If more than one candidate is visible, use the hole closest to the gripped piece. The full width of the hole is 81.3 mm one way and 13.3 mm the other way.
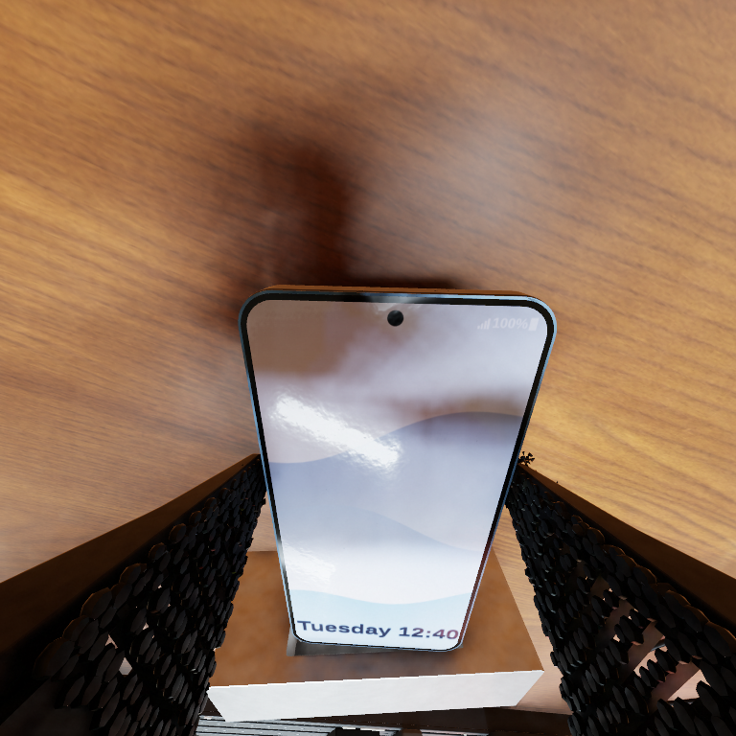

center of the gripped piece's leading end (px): [375, 636]
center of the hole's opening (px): [375, 633]
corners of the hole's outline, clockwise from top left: [291, 619], [455, 612], [464, 648], [285, 656]
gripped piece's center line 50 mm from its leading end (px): [379, 571]
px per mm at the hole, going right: 2.1
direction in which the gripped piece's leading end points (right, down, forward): [-0.02, 0.91, 0.41]
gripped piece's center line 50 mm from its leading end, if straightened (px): [380, 580]
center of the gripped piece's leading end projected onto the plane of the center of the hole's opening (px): [375, 637]
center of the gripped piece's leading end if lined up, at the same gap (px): [375, 632]

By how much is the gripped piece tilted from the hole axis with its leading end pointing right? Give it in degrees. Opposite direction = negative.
+1

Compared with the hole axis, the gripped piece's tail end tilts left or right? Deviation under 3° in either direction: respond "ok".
ok

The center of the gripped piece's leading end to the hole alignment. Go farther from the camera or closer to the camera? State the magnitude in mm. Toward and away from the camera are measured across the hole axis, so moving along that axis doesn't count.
farther, 2 mm

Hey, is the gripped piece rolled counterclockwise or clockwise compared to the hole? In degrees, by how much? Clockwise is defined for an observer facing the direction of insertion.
clockwise, 5°

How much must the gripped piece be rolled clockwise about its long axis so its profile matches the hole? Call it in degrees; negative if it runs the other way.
-5

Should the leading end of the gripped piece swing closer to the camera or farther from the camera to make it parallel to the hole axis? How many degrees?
farther, 4°

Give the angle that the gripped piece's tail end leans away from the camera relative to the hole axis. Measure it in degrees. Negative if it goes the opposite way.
+4
